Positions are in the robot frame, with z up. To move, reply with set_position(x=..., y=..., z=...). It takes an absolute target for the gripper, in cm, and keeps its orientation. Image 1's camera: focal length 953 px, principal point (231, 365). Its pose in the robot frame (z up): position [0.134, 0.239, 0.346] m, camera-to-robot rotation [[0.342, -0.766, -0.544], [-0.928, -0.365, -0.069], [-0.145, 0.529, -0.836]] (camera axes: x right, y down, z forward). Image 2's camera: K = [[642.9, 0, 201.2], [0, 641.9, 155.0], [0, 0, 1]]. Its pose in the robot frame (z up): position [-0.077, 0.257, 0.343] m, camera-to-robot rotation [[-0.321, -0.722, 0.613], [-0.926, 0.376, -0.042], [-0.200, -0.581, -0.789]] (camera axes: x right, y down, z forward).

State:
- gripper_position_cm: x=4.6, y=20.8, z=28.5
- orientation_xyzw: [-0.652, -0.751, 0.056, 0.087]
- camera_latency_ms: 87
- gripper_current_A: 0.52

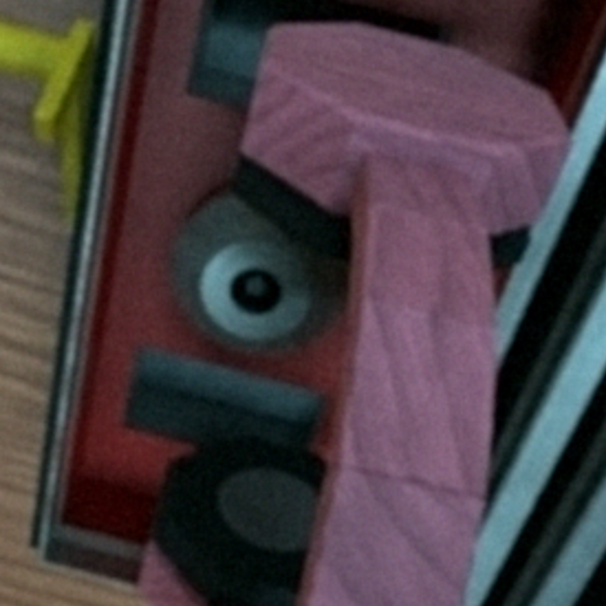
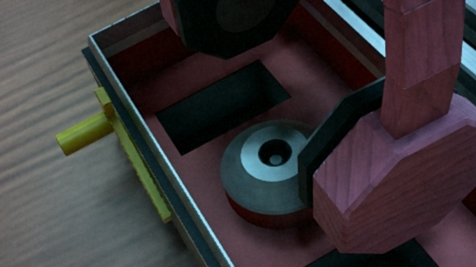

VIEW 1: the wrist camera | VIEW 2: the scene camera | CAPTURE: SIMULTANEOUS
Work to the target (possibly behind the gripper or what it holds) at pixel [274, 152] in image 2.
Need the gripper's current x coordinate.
4.6
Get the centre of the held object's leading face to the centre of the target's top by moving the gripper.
set_position(x=4.1, y=22.0, z=27.7)
